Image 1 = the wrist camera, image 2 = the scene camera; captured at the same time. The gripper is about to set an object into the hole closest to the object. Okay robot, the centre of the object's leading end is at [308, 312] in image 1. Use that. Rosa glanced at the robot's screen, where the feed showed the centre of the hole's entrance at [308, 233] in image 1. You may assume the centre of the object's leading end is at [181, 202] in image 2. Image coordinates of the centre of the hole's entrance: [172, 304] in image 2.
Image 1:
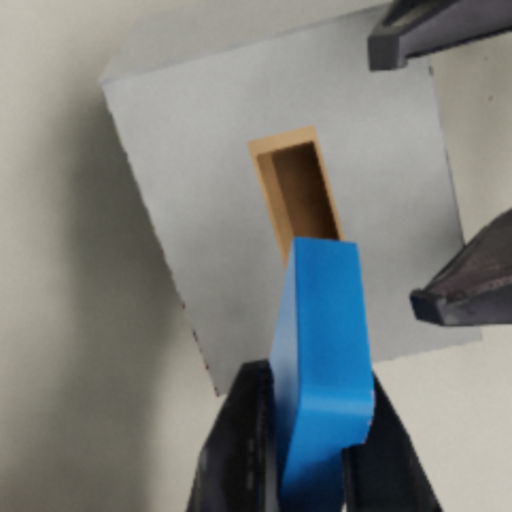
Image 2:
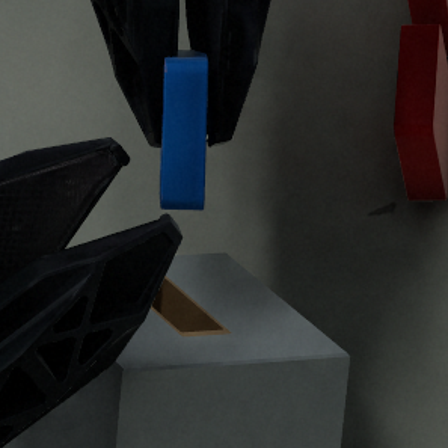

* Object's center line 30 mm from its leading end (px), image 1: [315, 471]
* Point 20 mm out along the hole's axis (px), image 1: [310, 291]
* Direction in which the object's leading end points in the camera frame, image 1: [-0.01, -0.69, 0.73]
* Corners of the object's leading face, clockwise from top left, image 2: [159, 194], [201, 195], [204, 211], [160, 210]
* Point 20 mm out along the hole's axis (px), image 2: [180, 217]
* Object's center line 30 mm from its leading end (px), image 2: [185, 64]
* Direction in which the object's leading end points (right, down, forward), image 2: [-0.03, 0.99, 0.11]
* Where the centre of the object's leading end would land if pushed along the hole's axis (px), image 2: [172, 300]
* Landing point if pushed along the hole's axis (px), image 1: [306, 245]
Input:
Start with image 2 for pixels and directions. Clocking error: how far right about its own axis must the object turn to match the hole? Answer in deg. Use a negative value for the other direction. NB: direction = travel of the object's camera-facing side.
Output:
23.2
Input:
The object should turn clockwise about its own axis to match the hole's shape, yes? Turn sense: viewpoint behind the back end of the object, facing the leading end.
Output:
No
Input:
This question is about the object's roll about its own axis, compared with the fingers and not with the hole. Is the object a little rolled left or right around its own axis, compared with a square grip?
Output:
Left
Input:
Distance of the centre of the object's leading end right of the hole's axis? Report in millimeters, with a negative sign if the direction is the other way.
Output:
-0.1
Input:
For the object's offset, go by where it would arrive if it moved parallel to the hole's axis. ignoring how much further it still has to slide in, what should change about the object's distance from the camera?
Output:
make it closer
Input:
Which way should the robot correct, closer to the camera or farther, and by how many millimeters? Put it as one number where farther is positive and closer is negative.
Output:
-2.3 mm
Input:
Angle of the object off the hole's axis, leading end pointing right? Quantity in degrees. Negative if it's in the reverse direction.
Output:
3.5
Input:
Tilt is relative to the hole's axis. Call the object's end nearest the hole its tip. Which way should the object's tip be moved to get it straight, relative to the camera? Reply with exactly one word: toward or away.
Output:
away
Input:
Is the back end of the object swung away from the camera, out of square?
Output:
Yes
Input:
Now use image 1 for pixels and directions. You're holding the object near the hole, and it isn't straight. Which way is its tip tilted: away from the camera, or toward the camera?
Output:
toward
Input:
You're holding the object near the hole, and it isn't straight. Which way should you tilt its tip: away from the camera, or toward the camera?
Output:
away
